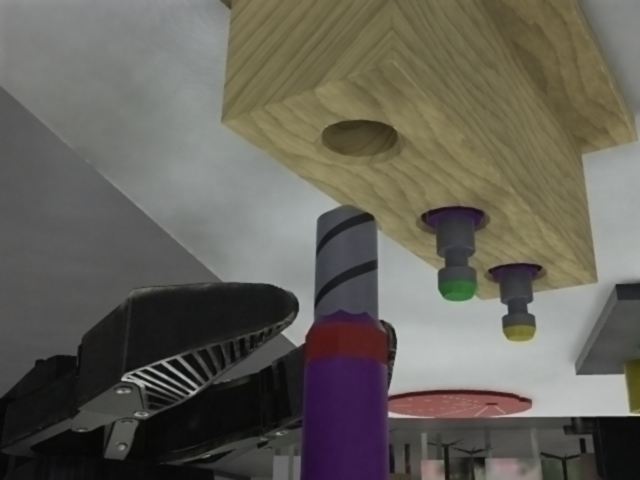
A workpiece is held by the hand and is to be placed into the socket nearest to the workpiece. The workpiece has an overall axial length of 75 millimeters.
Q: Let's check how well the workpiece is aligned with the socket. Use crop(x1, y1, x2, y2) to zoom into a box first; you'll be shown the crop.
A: crop(180, 50, 560, 430)
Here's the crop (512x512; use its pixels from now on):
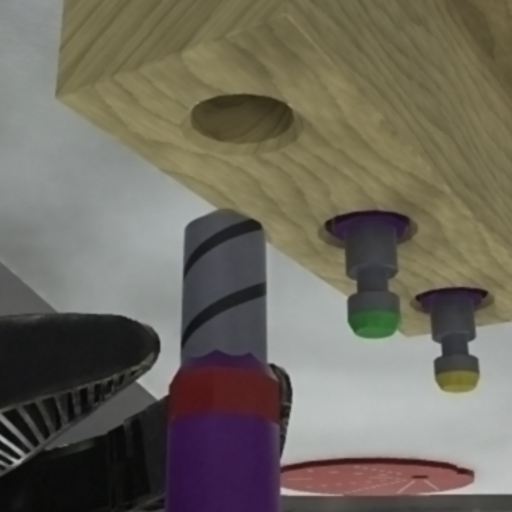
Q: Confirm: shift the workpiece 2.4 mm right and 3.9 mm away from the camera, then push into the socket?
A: Not yet. Swing the workpiece's tail end 3° away from the camera, pivoting on its leading end. Then make that move, and slide it straight in.
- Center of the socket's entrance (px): (241, 126)
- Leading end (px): (225, 214)
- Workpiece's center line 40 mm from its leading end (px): (222, 487)
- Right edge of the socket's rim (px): (300, 126)
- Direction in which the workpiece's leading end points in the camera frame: [0.03, -0.90, 0.43]
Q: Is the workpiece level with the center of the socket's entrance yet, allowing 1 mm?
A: No
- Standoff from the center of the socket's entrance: 17.1 mm
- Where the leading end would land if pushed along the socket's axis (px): (226, 114)
